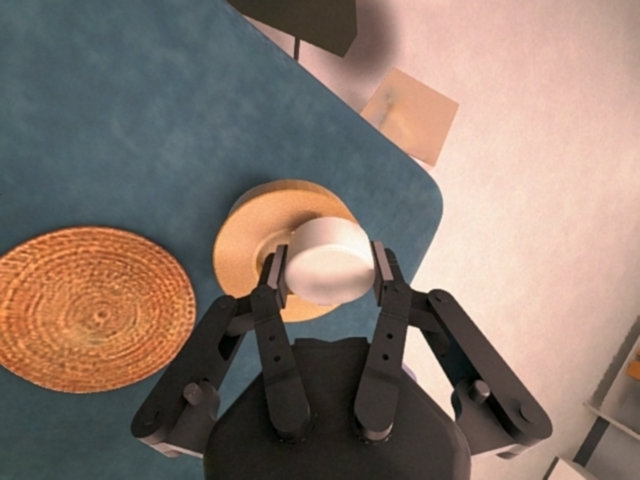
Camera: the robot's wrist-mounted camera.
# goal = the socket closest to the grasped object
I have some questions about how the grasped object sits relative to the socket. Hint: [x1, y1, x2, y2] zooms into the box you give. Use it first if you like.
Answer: [210, 130, 460, 380]
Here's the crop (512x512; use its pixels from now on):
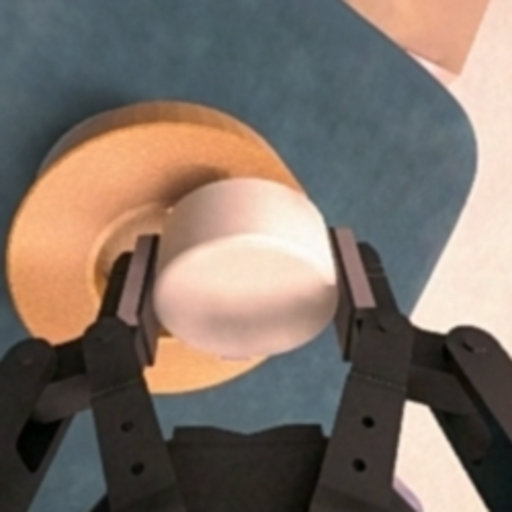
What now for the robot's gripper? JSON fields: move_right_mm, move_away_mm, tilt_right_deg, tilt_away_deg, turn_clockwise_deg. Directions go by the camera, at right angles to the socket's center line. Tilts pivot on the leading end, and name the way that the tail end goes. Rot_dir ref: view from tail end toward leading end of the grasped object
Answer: {"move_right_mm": -26.9, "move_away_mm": 15.9, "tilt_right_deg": 10, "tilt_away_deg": -15, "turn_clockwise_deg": 0}
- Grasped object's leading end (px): [243, 243]
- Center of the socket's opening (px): [171, 276]
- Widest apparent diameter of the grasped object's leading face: 165 px
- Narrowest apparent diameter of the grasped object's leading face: 119 px
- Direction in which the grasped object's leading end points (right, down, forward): [0.01, -0.67, 0.75]
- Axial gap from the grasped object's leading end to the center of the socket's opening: 15 mm
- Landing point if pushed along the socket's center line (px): [236, 224]
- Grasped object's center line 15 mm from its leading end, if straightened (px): [251, 267]
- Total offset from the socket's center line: 31 mm
